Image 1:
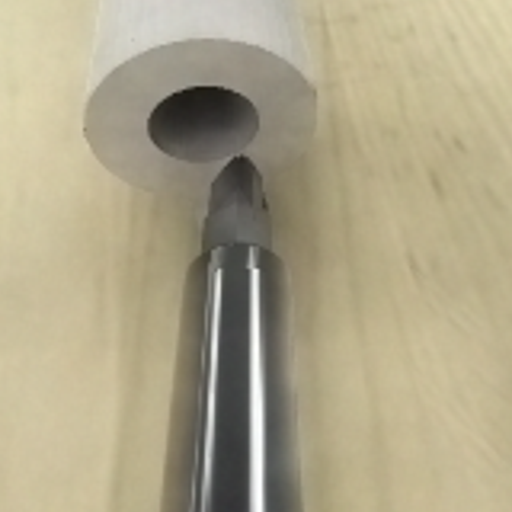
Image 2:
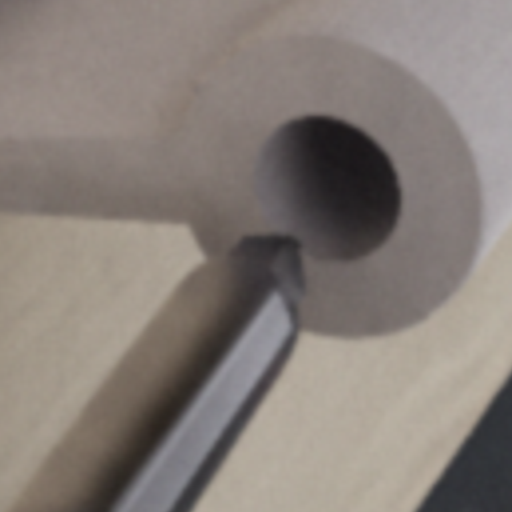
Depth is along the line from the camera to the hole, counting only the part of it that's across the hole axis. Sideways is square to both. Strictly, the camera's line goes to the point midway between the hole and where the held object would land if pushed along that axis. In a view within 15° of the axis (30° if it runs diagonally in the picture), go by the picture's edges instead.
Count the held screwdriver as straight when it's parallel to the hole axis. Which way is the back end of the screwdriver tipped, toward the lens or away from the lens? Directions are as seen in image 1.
Toward the lens
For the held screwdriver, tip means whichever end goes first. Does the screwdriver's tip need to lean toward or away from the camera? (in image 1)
It needs to lean toward the camera.
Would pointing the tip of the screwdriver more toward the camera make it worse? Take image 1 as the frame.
No
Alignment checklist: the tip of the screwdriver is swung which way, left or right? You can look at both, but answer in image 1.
right
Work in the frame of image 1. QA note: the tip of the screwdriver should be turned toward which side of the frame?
Left
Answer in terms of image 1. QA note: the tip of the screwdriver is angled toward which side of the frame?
Right
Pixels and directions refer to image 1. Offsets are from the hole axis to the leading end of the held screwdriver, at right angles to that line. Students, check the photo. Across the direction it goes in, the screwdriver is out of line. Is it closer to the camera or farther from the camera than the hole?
Farther
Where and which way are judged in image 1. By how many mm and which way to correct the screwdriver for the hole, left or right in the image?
3.7 mm left
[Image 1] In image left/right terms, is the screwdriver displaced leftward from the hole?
No
